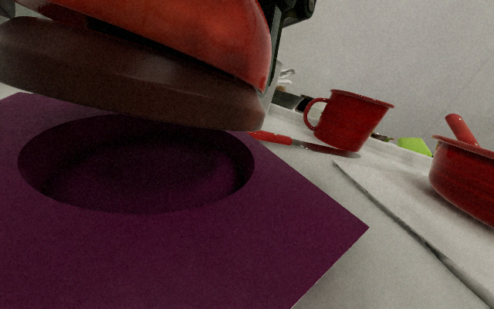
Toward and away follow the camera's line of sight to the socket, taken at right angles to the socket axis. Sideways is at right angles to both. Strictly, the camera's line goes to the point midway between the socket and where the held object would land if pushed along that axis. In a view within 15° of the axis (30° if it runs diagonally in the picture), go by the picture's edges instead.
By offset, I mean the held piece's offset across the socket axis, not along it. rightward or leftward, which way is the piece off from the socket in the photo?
leftward
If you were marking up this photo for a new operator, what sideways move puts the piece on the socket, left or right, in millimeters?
Right, 1.0 mm
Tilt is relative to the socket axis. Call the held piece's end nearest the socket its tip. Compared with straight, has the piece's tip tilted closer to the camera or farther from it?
Closer to the camera.
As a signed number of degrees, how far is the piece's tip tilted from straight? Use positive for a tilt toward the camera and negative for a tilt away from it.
+9°
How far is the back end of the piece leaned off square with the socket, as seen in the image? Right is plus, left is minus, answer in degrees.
3°
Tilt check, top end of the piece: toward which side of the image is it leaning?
Right
